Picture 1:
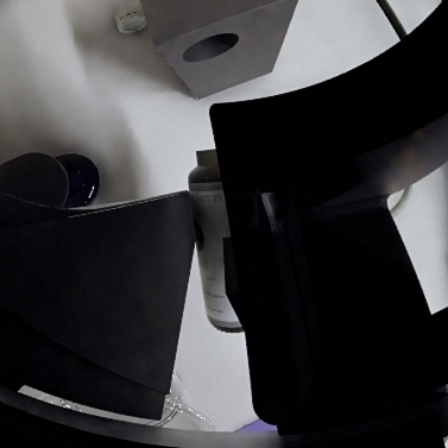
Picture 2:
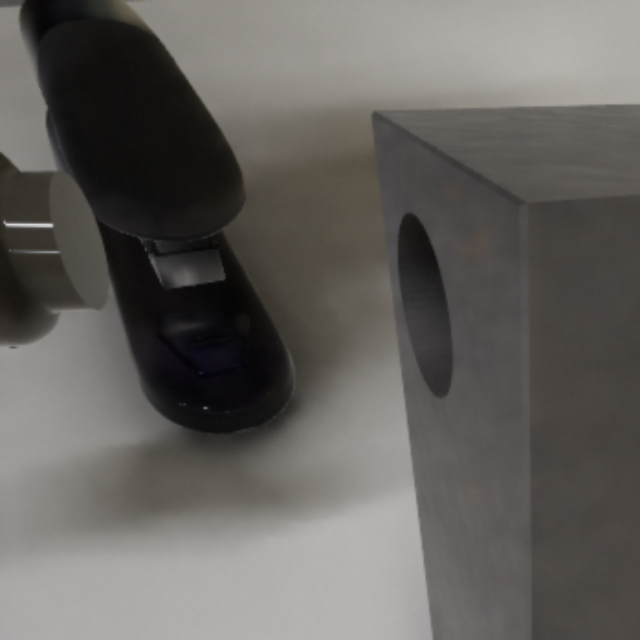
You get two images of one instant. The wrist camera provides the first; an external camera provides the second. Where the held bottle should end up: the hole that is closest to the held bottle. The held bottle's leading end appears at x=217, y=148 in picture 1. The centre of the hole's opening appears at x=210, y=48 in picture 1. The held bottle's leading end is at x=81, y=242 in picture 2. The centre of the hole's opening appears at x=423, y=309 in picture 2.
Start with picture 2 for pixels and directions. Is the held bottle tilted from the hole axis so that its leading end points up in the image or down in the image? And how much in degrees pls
Down, 3°
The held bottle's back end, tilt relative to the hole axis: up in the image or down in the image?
Up
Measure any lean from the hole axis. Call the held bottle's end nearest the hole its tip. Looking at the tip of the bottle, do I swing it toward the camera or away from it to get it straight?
Away
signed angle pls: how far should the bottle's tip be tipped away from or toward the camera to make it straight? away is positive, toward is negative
+13°
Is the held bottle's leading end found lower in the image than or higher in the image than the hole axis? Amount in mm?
Higher, 12 mm
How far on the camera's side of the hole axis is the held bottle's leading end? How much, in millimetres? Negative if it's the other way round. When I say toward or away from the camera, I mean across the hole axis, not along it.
-8
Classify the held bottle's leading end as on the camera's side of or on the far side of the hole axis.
Far side
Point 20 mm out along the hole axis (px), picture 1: x=227, y=92
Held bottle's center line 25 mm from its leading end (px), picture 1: x=225, y=215
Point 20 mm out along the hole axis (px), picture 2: x=278, y=327
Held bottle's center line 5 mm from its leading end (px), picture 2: x=37, y=244
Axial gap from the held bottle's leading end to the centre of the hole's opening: 40 mm
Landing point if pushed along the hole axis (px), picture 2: x=395, y=218
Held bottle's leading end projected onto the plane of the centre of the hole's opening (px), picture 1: x=181, y=50
